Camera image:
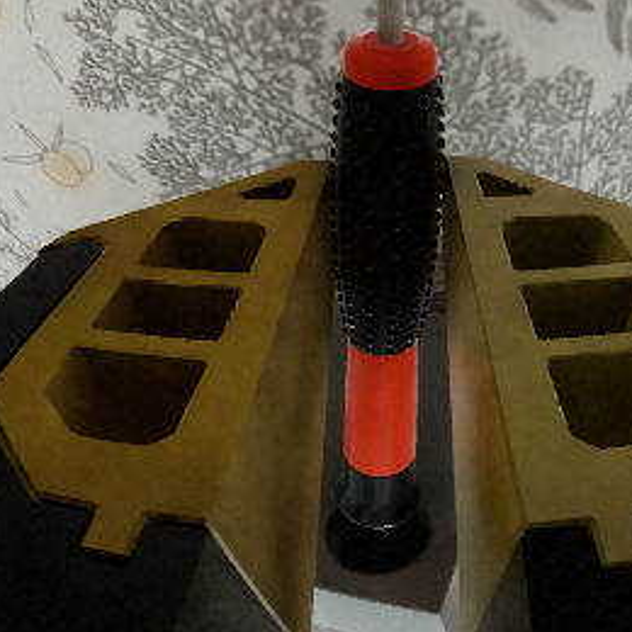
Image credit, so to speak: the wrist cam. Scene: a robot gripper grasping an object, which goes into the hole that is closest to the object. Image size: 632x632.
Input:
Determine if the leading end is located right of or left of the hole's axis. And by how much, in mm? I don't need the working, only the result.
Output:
2.4 mm right
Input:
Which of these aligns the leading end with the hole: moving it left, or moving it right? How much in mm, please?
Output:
2.4 mm left
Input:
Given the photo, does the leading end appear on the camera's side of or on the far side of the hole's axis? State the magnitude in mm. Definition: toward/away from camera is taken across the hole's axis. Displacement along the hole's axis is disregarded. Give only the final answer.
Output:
5.9 mm to the far side
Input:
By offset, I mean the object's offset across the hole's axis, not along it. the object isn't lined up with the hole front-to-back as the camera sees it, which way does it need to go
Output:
forward, toward the camera
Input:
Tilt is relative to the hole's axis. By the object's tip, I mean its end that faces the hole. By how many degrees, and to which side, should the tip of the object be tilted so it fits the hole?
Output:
10° to the right
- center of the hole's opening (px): (377,529)
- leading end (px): (378,496)
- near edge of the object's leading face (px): (391,529)
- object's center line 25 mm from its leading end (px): (380,423)
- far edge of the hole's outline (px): (362,490)
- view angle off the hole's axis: 29°
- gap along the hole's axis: 2.4 mm
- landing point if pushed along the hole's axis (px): (380,502)
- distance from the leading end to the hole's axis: 6.4 mm
